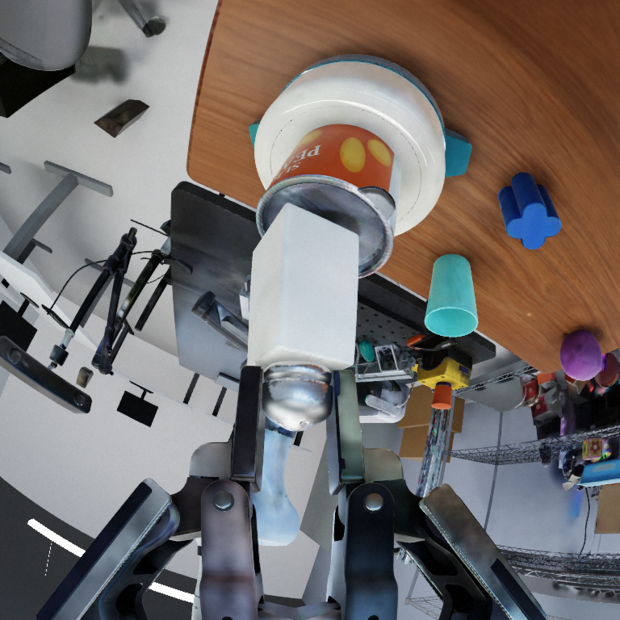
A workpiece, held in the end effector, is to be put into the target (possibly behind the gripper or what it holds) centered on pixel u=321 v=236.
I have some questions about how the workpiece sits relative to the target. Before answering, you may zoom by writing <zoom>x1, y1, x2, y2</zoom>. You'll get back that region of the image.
<zoom>70, 80, 450, 460</zoom>
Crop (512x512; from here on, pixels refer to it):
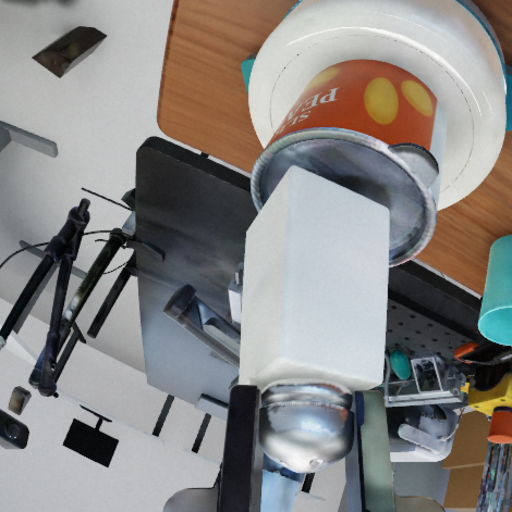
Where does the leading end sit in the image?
[315, 218]
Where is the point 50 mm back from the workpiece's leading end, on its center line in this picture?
[309, 360]
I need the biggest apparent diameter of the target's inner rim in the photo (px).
172 px
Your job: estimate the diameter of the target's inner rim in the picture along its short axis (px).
117 px
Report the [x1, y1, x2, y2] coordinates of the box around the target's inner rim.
[259, 140, 425, 265]
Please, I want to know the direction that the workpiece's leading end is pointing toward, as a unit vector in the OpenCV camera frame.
[0.02, -0.86, 0.51]
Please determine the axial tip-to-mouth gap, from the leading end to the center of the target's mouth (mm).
6.4 mm
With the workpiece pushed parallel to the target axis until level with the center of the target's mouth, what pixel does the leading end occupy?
[320, 205]
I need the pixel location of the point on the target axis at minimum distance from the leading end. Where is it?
[334, 224]
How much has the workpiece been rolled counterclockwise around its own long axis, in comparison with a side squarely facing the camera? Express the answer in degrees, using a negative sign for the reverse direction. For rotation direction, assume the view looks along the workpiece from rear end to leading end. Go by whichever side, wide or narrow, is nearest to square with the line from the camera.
-28
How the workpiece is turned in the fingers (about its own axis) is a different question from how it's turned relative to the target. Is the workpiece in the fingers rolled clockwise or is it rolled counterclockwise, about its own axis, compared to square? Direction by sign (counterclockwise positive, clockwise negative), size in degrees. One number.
-25
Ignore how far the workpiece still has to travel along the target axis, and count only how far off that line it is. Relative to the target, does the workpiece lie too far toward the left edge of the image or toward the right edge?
It lies too far toward the left edge.
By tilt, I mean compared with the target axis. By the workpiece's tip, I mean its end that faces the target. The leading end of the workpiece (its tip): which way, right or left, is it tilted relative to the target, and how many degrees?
Left, 14°
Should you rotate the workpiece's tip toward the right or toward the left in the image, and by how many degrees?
Toward the right, 14°
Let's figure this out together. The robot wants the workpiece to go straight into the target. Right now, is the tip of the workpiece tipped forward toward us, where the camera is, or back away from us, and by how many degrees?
Back away from us, 4 degrees.
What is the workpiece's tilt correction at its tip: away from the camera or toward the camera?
The tip needs 4° toward the camera.
